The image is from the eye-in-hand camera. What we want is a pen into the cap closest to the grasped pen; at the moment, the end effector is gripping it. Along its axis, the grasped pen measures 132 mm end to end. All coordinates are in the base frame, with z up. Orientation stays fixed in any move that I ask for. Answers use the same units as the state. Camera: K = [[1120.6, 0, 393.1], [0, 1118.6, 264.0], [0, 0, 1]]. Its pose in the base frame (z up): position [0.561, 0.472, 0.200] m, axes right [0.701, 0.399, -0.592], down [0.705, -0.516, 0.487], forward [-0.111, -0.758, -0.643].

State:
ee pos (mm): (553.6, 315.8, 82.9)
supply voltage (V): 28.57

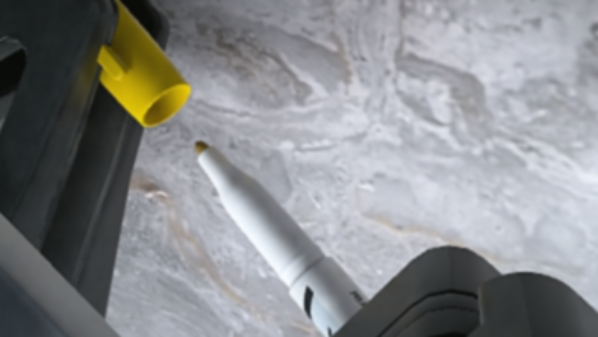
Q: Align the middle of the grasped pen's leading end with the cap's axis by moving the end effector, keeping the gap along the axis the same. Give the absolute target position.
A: (553.4, 320.9, 86.3)

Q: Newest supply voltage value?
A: 28.57 V
